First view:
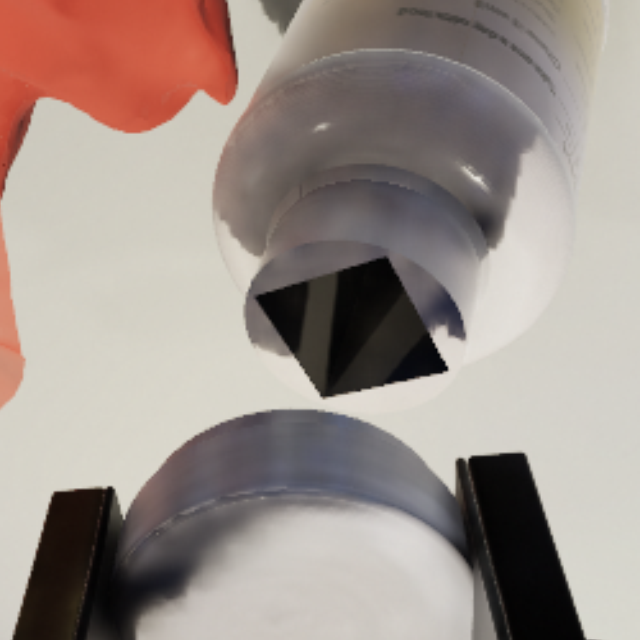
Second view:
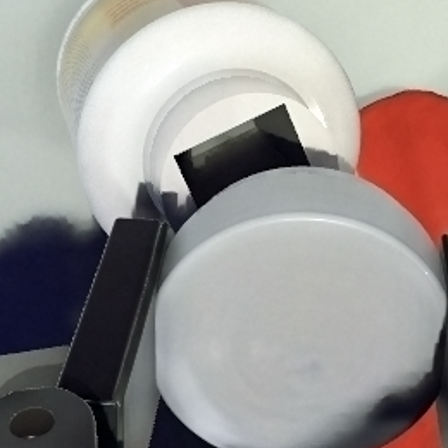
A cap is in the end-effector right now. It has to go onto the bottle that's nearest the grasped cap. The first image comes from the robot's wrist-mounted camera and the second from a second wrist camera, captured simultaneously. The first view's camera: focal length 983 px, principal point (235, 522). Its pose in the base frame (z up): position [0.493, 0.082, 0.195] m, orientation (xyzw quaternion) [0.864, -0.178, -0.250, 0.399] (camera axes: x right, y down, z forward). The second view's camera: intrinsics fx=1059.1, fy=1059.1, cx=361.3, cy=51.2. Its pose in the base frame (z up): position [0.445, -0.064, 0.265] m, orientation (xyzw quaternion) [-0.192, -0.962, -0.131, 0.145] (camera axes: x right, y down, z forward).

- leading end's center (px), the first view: (293, 536)
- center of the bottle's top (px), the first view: (351, 334)
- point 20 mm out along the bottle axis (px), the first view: (317, 437)
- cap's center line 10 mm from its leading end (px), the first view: (293, 597)
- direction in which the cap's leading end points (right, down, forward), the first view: [0.04, -0.66, 0.75]
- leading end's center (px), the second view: (302, 279)
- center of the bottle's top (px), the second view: (252, 181)
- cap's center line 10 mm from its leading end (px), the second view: (302, 322)
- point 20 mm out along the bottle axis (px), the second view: (282, 220)
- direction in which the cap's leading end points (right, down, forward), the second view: [-0.04, -0.38, 0.92]
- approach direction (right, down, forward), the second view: [-0.33, -0.20, 0.92]
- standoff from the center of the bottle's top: 37.6 mm
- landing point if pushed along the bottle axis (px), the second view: (242, 194)
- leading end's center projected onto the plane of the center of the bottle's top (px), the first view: (362, 322)
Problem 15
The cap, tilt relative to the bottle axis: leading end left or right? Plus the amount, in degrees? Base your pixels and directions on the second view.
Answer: 16° right
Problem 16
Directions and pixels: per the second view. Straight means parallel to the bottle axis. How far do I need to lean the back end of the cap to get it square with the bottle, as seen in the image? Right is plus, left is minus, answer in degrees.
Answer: 16°
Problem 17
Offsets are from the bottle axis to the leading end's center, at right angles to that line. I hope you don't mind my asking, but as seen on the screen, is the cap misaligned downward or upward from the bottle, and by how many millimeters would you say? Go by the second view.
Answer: Downward, 2.2 mm
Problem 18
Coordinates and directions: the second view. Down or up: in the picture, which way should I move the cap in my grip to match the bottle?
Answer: up
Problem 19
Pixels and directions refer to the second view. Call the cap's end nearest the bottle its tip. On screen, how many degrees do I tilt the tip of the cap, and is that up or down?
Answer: 10°, down
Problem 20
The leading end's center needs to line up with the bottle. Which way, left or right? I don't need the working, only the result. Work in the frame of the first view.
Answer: left
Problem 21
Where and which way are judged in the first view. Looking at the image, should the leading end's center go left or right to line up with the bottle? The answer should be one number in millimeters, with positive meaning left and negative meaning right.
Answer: 0.9
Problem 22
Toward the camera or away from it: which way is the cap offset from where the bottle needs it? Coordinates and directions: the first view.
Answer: Toward
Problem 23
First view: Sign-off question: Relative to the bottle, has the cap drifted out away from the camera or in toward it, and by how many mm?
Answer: In toward the camera, 2.6 mm
